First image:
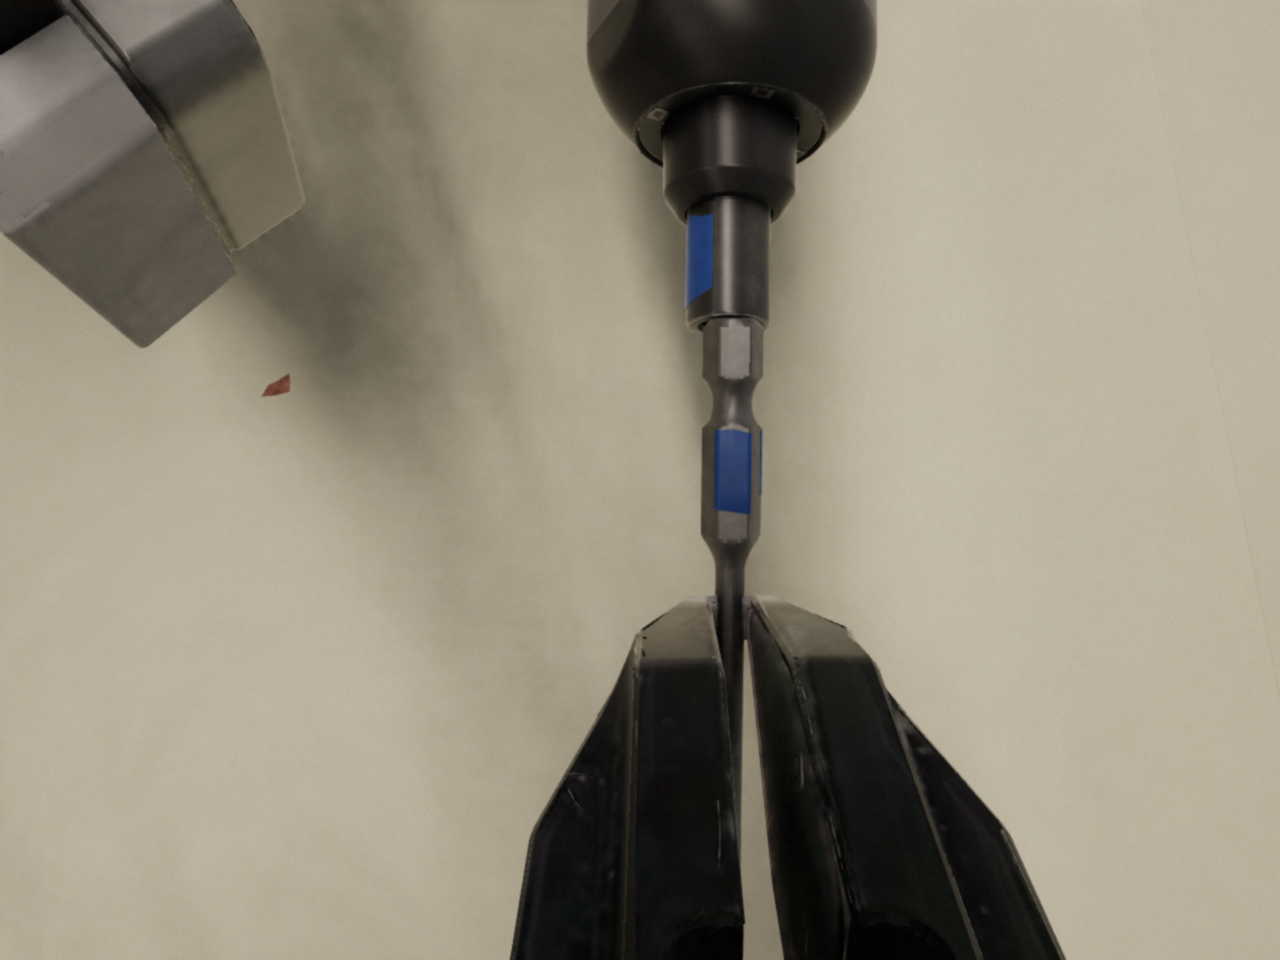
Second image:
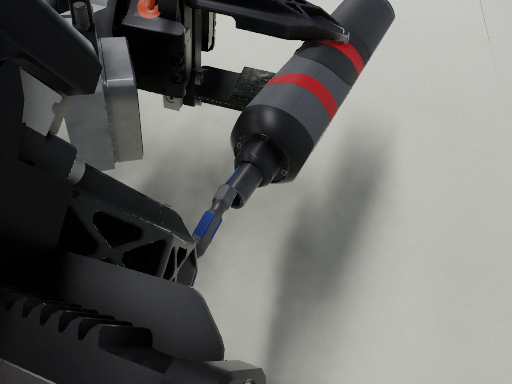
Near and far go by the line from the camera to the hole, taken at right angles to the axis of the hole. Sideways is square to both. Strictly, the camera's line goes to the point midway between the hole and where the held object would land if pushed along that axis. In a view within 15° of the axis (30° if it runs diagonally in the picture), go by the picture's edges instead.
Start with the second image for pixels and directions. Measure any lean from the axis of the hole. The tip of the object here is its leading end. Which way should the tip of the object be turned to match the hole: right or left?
Right

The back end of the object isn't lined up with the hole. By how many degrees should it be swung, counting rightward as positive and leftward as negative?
-7°

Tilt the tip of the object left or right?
Right

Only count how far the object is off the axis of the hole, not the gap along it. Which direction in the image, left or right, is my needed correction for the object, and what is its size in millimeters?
Right, 2.7 mm

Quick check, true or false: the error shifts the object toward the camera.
True

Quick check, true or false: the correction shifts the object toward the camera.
False

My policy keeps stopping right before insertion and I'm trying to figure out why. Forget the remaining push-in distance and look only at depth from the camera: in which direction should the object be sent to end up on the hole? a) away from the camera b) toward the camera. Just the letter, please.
a

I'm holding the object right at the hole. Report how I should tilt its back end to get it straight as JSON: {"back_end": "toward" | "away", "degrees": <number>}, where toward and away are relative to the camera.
{"back_end": "toward", "degrees": 8}
